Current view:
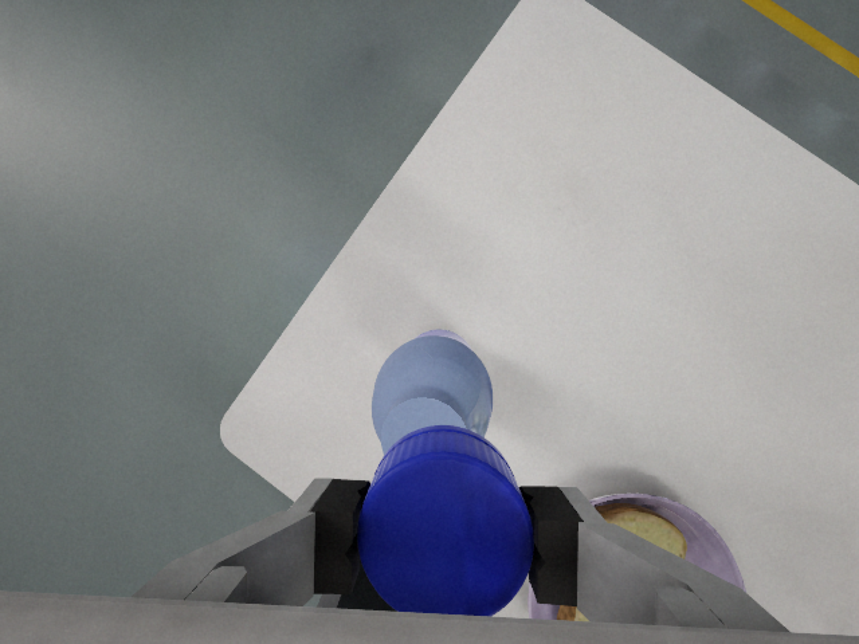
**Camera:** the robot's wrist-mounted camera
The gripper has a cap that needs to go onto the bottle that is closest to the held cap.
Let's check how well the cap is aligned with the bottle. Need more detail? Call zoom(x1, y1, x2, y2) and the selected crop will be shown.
zoom(300, 320, 570, 590)
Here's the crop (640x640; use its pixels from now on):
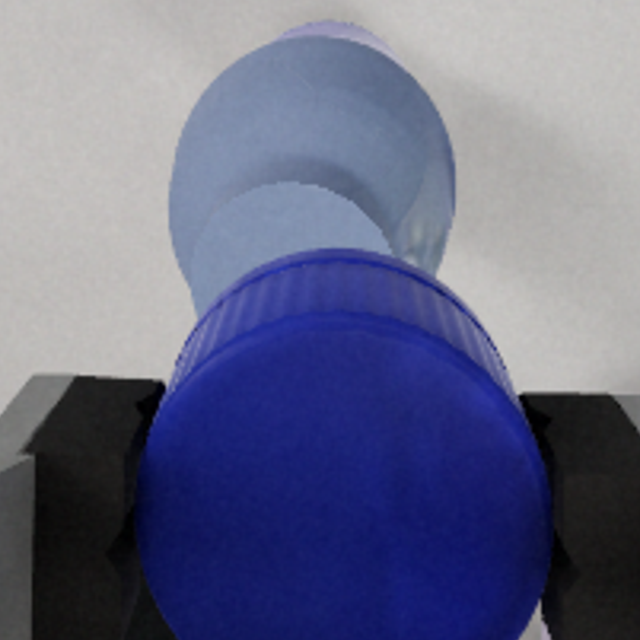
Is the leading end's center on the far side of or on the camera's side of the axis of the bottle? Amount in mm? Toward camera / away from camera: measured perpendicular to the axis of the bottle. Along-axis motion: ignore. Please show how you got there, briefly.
Leading end at (339, 417), bottle at (293, 287)
Gap along the axis ≈ 32.6 mm
Pushed straight on, it lands at (340, 301)
Its miss has a component of 9.1 px away from the camera
Scale that way ≈ 6.11 px/mm
Offset = 9.1 / 6.11 = 1.5 mm
Answer: 1.5 mm to the far side
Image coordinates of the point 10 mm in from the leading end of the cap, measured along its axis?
(339, 471)
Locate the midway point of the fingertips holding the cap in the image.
(338, 439)
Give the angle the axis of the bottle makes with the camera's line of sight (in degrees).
22
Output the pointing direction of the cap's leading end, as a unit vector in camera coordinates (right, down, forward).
[0.05, 0.01, 1.00]
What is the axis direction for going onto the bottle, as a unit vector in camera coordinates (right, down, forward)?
[0.05, -0.01, 1.00]
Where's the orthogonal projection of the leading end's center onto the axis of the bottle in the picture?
(275, 397)
